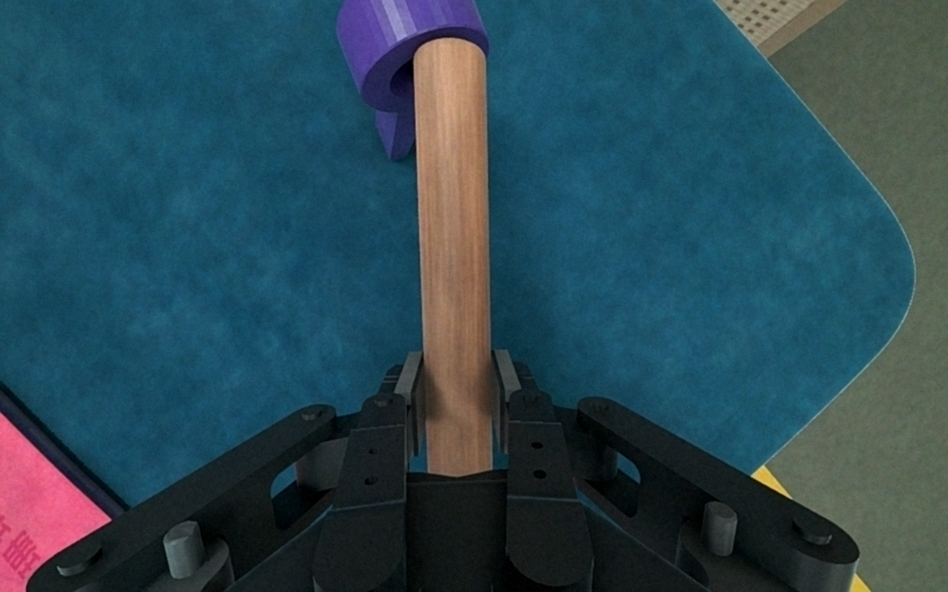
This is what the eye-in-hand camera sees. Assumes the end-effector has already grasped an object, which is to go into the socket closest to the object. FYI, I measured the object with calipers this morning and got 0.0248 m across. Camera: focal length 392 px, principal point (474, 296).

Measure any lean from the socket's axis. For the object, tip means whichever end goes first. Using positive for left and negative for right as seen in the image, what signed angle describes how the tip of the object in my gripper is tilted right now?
-20.5°
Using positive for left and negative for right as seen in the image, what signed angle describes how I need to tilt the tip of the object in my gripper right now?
20.5°
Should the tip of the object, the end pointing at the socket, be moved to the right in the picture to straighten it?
No
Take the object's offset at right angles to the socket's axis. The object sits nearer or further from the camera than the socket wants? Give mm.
Nearer, 16.2 mm.
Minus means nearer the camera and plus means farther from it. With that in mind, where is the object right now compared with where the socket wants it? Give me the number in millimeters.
-16.2 mm
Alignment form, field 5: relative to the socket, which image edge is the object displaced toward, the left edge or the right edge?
Right edge
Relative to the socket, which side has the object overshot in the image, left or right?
Right
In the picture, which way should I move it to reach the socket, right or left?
left
